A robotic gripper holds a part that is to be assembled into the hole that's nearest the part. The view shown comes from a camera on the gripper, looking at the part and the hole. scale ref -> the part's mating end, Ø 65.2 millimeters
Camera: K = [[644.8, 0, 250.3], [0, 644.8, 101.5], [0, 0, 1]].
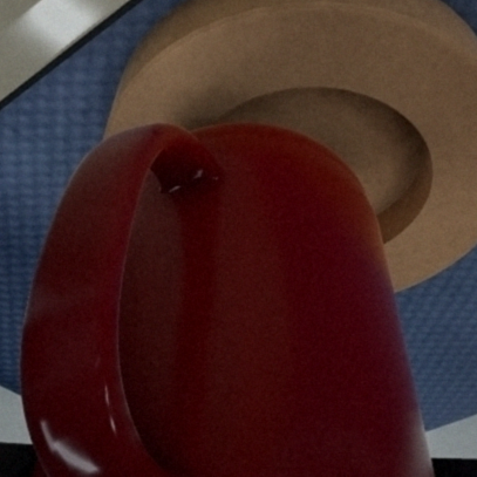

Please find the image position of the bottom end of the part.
(246, 214)

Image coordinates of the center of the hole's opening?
(308, 185)

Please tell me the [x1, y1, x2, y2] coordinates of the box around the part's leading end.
[126, 120, 366, 290]

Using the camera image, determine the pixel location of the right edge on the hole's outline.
(432, 183)

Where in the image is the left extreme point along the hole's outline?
(186, 188)

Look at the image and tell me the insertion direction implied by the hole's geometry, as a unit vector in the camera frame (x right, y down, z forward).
[0.02, -0.61, 0.79]

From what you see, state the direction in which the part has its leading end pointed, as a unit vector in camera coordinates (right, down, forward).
[0.02, -0.59, 0.81]

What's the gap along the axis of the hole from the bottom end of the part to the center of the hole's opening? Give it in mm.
17.2 mm

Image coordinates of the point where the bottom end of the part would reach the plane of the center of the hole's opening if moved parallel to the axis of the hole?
(247, 168)

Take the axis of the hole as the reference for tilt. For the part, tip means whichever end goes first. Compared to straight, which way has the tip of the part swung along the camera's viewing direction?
Away from the camera

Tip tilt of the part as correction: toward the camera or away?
As correction, the tip should be tilted 2° toward the camera.

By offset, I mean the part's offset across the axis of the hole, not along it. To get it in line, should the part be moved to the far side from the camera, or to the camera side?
To the far side from the camera, 7.3 mm.
